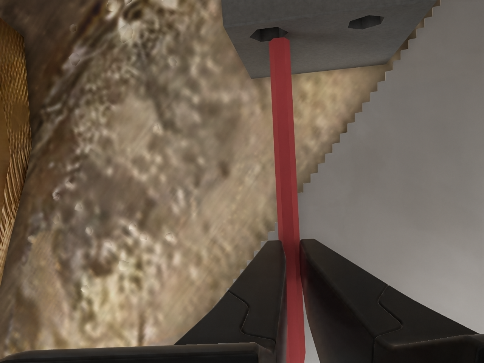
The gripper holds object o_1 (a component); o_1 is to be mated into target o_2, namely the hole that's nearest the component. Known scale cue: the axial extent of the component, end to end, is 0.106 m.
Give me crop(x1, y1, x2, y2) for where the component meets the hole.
crop(190, 0, 350, 160)
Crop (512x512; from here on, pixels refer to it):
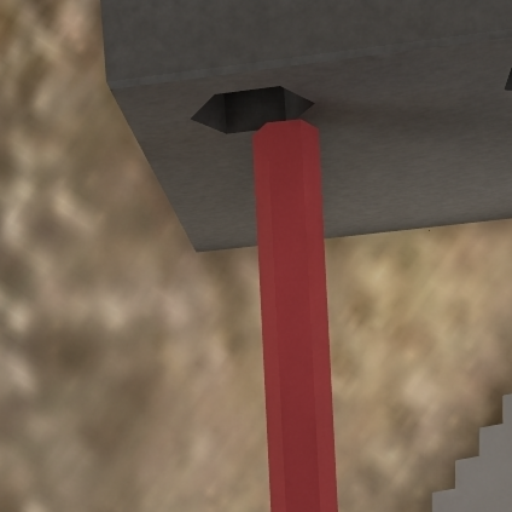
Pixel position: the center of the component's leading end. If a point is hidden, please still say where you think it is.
(285, 132)
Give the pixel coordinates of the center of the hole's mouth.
(252, 111)
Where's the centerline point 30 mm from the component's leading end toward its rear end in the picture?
(301, 460)
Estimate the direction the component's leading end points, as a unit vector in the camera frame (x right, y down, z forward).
[-0.05, -1.00, 0.04]
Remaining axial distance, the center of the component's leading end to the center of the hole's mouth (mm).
2.2 mm
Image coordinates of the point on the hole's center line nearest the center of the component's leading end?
(253, 135)
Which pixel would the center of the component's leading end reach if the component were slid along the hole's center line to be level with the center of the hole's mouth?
(283, 108)
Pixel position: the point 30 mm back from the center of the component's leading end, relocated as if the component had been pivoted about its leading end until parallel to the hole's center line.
(308, 462)
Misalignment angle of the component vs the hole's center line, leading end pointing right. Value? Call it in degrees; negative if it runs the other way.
1
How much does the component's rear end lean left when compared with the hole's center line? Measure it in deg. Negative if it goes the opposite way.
1
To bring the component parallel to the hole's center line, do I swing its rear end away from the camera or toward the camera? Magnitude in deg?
away, 3 deg
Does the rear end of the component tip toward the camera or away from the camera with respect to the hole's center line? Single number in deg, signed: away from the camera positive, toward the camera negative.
-3
